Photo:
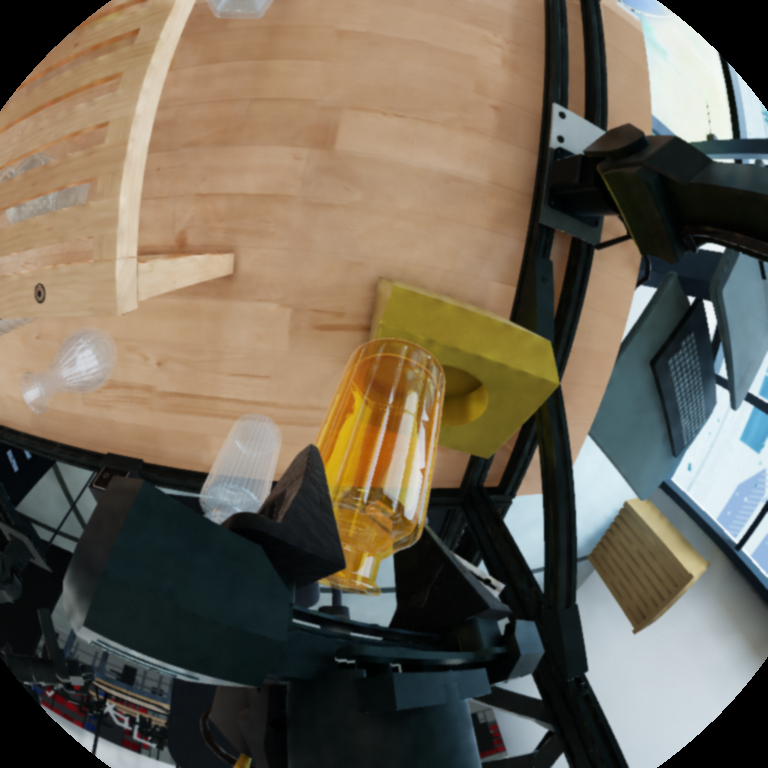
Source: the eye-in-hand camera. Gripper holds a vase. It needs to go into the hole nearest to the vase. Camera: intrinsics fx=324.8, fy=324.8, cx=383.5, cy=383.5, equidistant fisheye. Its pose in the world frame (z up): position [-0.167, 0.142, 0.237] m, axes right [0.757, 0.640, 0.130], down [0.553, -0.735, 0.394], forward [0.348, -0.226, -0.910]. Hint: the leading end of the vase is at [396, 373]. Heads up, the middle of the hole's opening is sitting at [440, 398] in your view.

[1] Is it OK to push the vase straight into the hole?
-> Not yet. Move the vase 30.2 mm right and 16.2 mm away from the camera. Then guide it straight in.
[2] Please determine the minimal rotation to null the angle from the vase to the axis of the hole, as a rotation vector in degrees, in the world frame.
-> [0, 0, 0]
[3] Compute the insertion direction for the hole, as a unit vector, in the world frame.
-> [-0.02, 0.53, -0.85]
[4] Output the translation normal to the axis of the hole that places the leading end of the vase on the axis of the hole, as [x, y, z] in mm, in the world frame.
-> [33.9, 4.4, 2.0]
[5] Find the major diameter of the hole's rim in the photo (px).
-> 94
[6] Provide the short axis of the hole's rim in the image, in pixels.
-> 61
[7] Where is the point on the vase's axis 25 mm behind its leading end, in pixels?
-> [388, 405]
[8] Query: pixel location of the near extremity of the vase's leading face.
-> [400, 337]
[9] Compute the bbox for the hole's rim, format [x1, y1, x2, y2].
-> [394, 364, 488, 426]
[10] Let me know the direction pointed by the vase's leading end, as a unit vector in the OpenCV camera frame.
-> [0.22, -0.73, 0.65]
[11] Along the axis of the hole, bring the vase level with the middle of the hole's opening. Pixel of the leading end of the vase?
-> [396, 373]
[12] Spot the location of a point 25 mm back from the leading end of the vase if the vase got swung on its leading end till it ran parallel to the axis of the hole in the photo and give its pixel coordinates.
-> [388, 405]
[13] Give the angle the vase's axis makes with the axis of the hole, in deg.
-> 1
